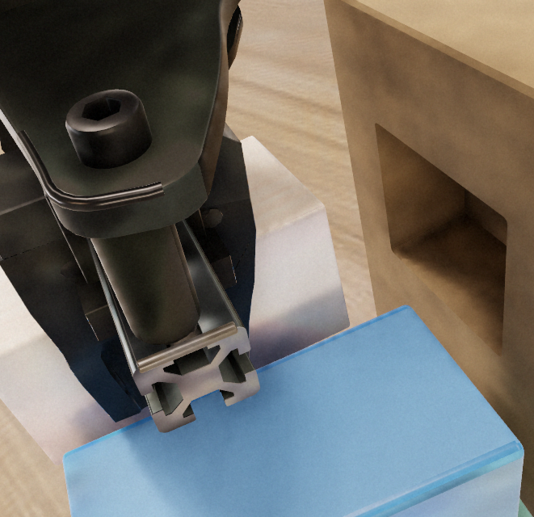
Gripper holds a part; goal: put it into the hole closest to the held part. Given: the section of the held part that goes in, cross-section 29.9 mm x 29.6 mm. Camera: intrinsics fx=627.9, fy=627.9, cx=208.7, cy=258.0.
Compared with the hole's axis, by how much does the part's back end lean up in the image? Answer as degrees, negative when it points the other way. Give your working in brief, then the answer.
Leading end at (301, 228)
50 mm back along its center line: (59, 345)
If it were straight, that would be at (62, 349)
The difference has a component of 5.1 px up in the image
At about 5.45 px/mm, that's 5.1 / 5.45 = 0.9 mm
Its back end leans asin(0.9 / 50) = 1° that way, so its leading end points down in the image
So: 1
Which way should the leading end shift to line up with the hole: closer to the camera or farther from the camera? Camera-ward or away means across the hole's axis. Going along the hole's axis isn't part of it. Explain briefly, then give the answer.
Leading end at (301, 228), hole at (437, 238)
Gap along the axis ≈ 19.1 mm
Pushed straight in, it lands at (388, 184)
Its miss has a component of 17.5 px farther from the camera
Scale that way ≈ 2.18 px/mm
Offset = 17.5 / 2.18 = 8.0 mm
So: Closer
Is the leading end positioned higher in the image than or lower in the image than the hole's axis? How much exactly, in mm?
13.0 mm higher
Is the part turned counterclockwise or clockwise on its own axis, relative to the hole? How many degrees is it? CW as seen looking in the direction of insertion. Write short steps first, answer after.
Across its leading end, its midline runs from (285, 165) to (314, 283)
Matched to the hole, that would run from (287, 166) to (313, 281)
So it's rolled about 3° counterclockwise
So: 3° counterclockwise
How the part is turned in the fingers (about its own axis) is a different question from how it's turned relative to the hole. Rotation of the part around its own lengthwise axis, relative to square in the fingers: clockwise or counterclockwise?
Counterclockwise
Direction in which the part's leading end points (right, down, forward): [0.90, -0.43, 0.10]
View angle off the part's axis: 76°
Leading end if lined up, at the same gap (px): (344, 286)
